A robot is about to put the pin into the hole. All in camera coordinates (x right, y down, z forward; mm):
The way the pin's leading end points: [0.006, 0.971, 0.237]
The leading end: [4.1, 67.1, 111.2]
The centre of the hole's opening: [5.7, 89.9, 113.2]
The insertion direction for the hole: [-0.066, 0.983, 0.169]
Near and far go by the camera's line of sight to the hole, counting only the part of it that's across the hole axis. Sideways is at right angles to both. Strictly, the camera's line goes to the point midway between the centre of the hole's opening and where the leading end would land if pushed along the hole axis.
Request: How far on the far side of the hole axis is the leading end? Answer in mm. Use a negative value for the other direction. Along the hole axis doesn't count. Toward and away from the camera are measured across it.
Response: 1.6
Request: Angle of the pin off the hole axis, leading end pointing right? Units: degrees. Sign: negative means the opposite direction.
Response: 4
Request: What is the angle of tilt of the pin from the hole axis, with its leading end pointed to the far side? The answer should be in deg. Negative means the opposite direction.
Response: 4
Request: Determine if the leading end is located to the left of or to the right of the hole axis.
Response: left
